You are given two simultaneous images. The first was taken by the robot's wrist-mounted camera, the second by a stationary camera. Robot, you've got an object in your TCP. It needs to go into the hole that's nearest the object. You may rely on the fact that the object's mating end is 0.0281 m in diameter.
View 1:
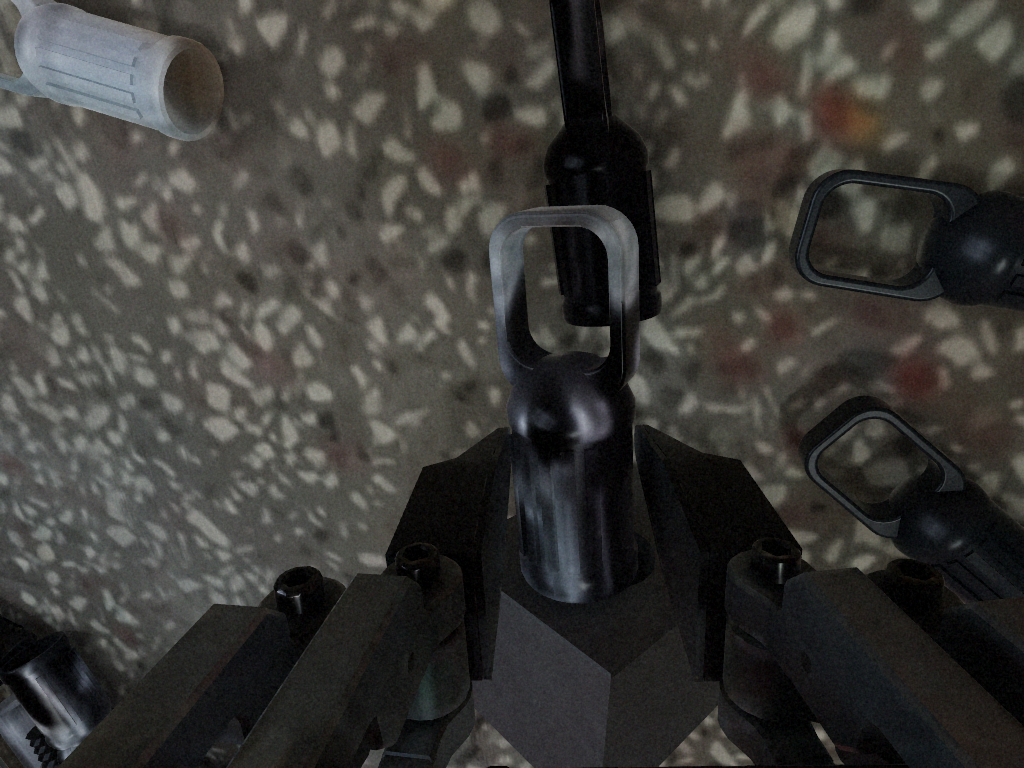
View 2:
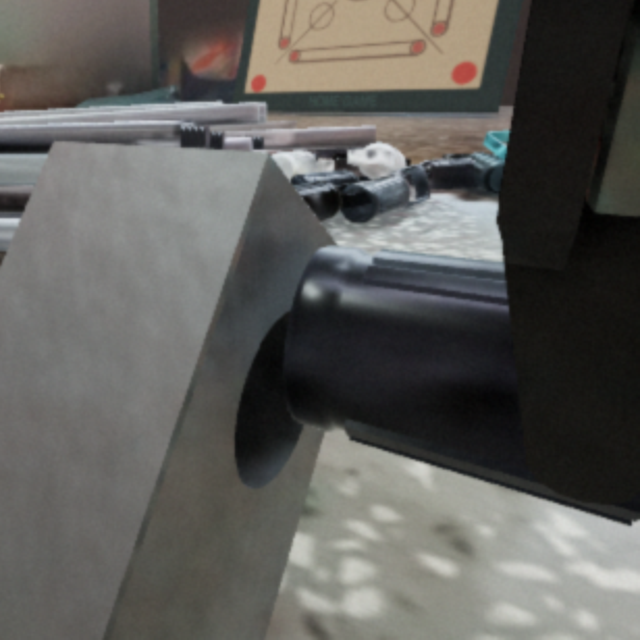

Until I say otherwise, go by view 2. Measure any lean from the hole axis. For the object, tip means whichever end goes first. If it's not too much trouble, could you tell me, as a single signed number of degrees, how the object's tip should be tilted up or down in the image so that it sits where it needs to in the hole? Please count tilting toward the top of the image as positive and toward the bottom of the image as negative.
+4°
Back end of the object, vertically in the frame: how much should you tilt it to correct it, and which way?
4°, down
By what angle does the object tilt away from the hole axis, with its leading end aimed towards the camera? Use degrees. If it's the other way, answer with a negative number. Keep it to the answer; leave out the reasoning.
+4
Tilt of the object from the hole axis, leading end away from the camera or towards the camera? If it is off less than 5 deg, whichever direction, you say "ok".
ok
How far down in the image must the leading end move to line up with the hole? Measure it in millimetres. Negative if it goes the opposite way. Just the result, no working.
+11.3
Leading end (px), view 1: (578, 564)
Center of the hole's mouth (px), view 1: (598, 552)
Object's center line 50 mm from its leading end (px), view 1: (569, 364)
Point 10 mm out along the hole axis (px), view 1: (601, 518)
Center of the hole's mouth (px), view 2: (280, 397)
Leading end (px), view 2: (314, 332)
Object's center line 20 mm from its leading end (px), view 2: (467, 364)
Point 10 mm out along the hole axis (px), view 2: (344, 421)
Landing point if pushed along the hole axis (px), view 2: (294, 327)
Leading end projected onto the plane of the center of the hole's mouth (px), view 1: (578, 576)
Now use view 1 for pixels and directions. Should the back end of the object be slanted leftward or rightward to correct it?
It should be slanted rightward.
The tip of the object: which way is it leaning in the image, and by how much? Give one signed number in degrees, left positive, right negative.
-5°
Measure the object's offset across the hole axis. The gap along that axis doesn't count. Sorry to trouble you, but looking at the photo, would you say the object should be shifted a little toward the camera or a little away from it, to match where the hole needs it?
away
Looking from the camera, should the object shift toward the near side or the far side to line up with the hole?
Far side
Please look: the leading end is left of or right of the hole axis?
Left
